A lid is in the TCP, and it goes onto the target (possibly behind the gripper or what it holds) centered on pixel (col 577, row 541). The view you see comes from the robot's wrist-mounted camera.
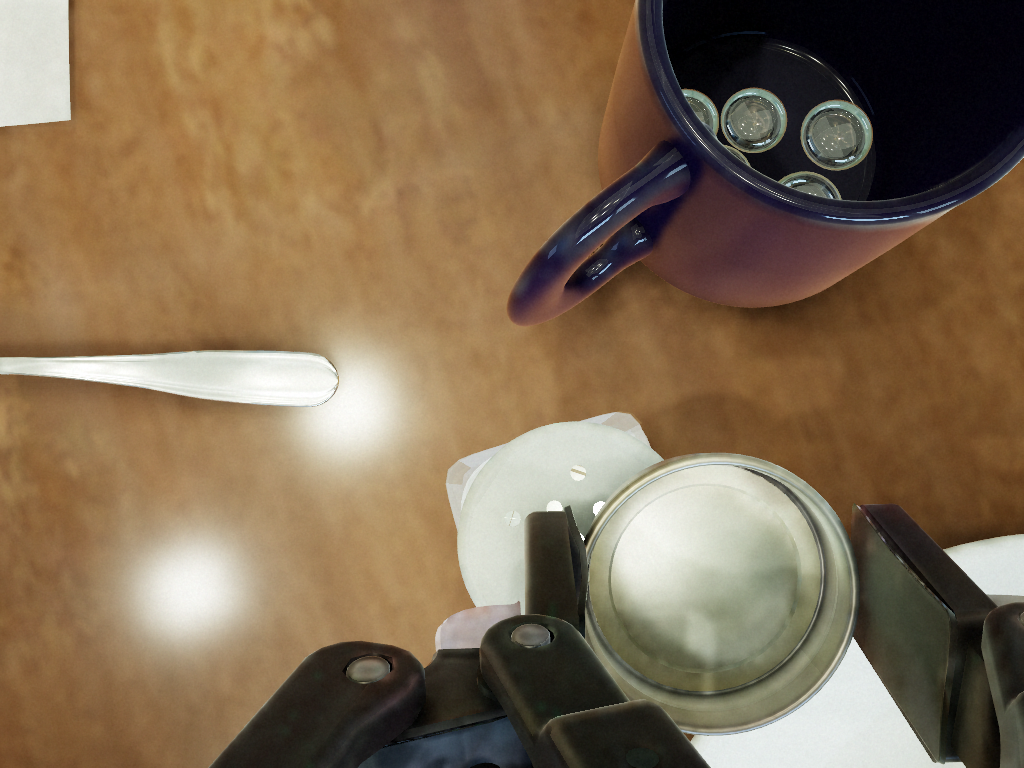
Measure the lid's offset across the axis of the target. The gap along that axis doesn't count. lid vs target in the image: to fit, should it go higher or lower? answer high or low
high
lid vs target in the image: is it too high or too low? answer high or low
low
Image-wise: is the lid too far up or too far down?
Too far down
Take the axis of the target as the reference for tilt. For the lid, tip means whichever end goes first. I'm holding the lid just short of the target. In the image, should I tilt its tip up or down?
Down
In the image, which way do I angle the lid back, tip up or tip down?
Tip down
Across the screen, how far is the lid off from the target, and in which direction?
20.0 mm to the right
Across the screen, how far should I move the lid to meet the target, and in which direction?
20.0 mm to the left
